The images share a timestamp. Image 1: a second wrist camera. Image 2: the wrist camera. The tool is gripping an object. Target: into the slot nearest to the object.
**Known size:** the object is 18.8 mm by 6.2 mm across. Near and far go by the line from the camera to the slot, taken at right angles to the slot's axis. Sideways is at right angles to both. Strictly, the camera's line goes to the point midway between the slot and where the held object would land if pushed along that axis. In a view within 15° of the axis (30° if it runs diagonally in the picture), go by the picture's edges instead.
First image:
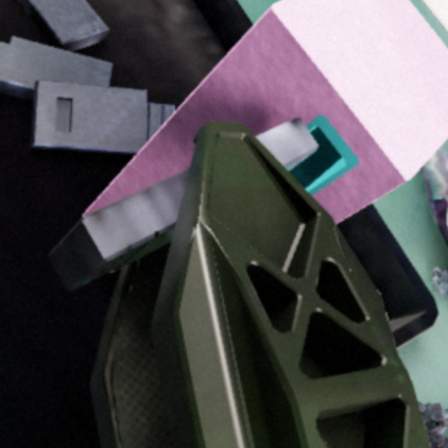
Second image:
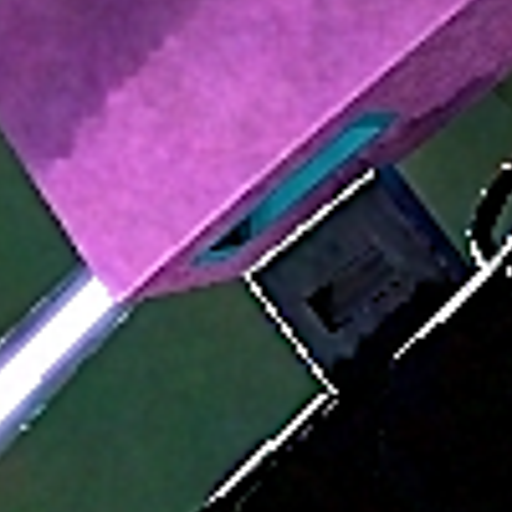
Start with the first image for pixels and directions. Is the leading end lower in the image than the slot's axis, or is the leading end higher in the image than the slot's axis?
Higher
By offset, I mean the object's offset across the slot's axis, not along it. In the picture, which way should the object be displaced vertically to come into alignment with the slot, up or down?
Down
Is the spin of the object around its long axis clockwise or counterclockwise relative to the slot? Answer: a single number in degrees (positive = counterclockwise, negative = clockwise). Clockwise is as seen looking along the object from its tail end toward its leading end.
0
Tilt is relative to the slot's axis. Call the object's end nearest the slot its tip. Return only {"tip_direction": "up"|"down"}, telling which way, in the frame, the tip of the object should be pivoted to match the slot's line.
{"tip_direction": "up"}
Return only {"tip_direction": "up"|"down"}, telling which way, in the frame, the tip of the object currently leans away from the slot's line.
{"tip_direction": "down"}
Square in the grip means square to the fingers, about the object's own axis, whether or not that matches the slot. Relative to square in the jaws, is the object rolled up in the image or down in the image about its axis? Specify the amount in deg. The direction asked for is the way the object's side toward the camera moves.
Down, 5°
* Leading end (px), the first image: (277, 157)
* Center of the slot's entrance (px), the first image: (296, 170)
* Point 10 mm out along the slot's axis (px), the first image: (261, 198)
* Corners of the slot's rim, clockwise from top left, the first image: (251, 176), (317, 124), (347, 164), (278, 211)
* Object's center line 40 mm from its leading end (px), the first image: (79, 257)
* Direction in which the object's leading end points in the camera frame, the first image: [0.68, -0.27, 0.69]
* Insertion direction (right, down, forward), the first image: [0.61, -0.37, 0.70]
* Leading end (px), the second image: (316, 218)
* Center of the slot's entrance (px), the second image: (293, 189)
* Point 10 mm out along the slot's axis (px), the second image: (349, 269)
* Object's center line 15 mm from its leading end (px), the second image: (402, 332)
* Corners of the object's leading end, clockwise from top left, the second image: (241, 275), (373, 168), (392, 160), (264, 264)
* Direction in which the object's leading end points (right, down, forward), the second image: [-0.60, -0.80, -0.04]
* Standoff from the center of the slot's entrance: 3 mm
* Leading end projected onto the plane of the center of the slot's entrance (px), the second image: (300, 195)
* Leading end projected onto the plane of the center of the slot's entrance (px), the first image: (287, 149)
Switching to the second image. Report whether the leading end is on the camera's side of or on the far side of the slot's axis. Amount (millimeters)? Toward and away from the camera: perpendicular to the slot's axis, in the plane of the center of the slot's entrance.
Far side, 4 mm
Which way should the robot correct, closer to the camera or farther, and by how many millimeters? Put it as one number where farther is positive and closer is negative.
-4 mm
